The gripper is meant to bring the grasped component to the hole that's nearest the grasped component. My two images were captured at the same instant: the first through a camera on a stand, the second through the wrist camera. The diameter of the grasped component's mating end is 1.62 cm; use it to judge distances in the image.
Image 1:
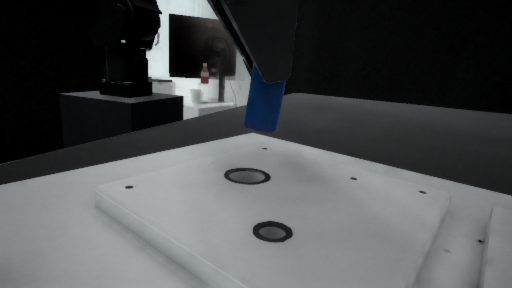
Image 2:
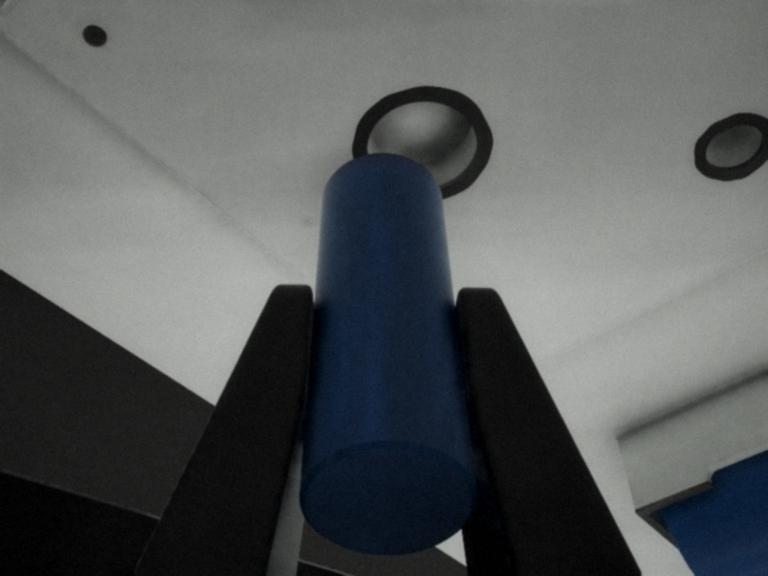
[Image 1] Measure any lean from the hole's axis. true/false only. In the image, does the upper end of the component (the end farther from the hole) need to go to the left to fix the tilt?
true
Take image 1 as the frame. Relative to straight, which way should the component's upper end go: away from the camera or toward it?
Its upper end should go toward the camera.
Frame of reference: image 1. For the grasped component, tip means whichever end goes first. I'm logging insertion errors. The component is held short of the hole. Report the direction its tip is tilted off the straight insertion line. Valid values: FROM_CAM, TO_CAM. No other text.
TO_CAM
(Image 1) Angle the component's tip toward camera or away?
away
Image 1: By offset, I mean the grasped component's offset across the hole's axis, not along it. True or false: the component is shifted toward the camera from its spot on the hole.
False
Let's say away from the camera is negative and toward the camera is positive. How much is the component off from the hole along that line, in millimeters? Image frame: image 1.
-8 mm
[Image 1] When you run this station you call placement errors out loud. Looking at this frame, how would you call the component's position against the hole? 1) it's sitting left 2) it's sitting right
2
